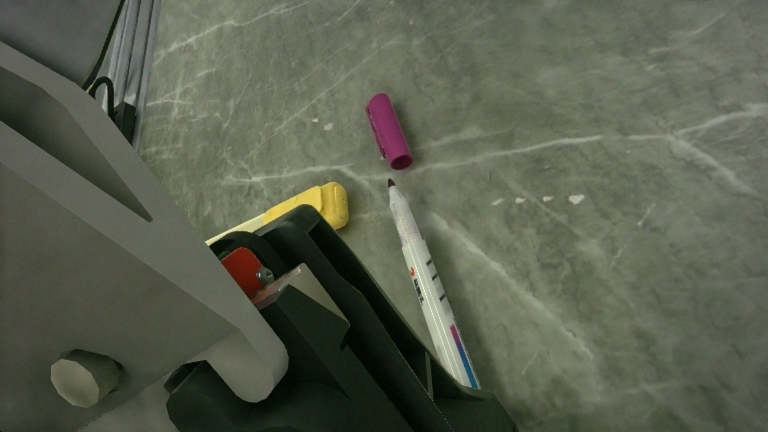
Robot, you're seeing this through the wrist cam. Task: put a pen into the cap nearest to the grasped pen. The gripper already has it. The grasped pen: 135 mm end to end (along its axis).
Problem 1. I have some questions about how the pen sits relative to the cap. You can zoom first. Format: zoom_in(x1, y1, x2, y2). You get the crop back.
zoom_in(330, 130, 430, 230)
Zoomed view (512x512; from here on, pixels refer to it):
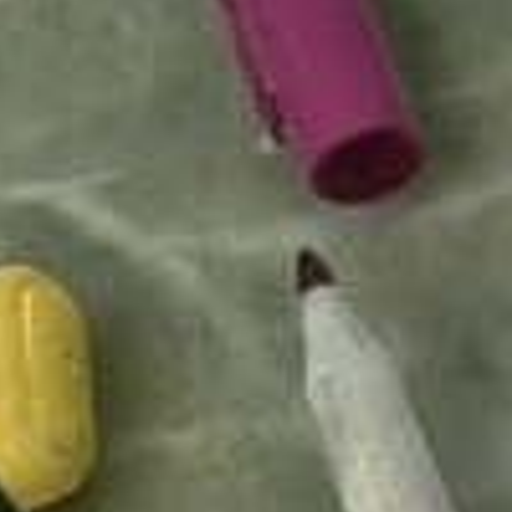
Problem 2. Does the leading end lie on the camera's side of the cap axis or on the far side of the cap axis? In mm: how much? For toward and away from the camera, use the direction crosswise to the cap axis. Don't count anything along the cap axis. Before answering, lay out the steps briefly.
Leading end at (303, 249), cap at (367, 167)
Gap along the axis ≈ 8.1 mm
Pushed straight in, it lands at (278, 179)
Its miss has a component of 20.2 px towards the camera
Scale that way ≈ 6.72 px/mm
Offset = 20.2 / 6.72 = 3.0 mm
=> camera's side, 3.0 mm
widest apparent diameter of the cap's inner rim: 103 px
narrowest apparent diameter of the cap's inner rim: 62 px
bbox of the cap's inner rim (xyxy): [318, 132, 415, 201]
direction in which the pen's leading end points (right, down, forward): [-0.28, -0.82, 0.50]
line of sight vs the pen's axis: 56°
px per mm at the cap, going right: 11.1
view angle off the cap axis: 53°
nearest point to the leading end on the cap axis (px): (393, 237)
